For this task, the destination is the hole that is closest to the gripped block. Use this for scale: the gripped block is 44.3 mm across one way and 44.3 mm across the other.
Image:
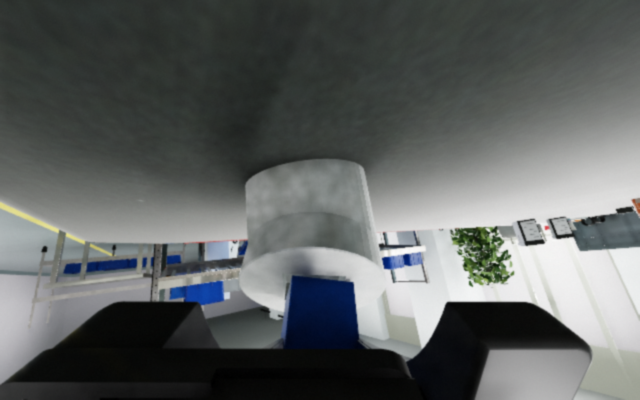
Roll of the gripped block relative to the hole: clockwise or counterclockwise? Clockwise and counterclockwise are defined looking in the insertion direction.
clockwise
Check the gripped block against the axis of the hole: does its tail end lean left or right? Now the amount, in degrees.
0°
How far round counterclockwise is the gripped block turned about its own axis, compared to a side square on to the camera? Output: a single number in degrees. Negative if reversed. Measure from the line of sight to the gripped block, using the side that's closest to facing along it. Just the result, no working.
-11
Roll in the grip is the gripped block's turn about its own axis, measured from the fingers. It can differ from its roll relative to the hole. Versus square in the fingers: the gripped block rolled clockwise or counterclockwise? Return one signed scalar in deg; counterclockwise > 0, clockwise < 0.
-12
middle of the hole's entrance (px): (312, 289)
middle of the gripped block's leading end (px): (317, 291)
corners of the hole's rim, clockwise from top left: (282, 273), (346, 276), (337, 301), (284, 300)
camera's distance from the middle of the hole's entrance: 18.4 cm
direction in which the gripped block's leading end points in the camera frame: [0.01, -0.70, 0.72]
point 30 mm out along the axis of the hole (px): (311, 333)
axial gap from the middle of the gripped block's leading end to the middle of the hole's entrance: 1.8 mm
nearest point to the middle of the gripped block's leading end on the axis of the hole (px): (312, 291)
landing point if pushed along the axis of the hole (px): (317, 289)
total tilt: 1°
